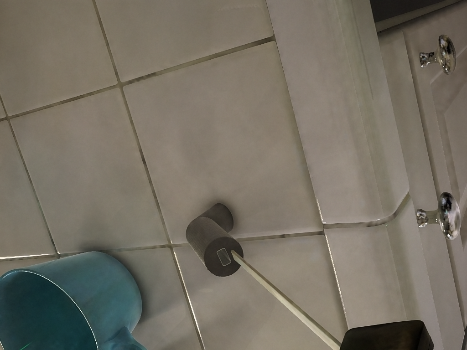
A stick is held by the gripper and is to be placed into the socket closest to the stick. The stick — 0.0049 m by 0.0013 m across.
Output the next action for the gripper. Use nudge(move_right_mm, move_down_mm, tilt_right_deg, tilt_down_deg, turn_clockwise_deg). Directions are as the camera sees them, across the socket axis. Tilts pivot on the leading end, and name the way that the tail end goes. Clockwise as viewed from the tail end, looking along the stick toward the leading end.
nudge(-3.2, 2.7, -4, -2, -3)

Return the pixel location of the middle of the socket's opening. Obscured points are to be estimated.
(223, 257)

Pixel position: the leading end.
(233, 254)

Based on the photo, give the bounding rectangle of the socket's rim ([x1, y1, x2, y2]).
[216, 248, 231, 265]

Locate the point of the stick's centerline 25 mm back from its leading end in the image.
(250, 269)

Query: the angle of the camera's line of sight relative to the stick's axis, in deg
22

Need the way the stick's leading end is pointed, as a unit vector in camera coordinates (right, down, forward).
[-0.29, -0.12, 0.95]

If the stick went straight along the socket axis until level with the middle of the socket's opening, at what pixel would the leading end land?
(230, 251)
